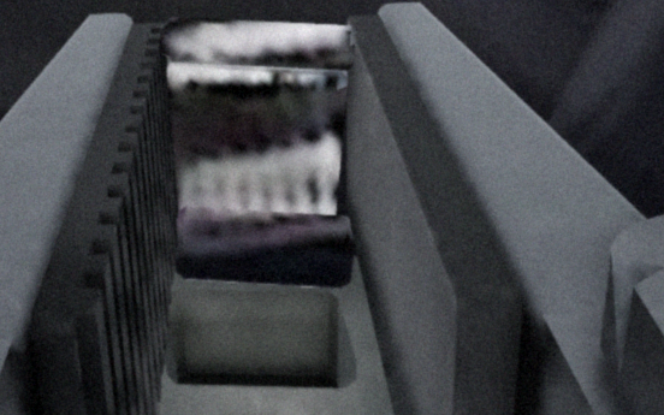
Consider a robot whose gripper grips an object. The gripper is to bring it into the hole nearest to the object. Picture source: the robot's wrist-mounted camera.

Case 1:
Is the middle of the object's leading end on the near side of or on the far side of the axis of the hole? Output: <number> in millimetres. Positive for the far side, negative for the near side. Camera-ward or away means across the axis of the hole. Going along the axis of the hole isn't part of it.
0
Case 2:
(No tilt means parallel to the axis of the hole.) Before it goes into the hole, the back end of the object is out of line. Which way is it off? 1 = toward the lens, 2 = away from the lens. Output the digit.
2
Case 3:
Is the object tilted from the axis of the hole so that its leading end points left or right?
left
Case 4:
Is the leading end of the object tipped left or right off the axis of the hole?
left
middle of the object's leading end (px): (259, 258)
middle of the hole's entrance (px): (257, 336)
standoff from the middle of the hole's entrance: 12 mm
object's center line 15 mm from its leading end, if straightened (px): (252, 143)
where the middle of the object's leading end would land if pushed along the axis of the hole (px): (263, 337)
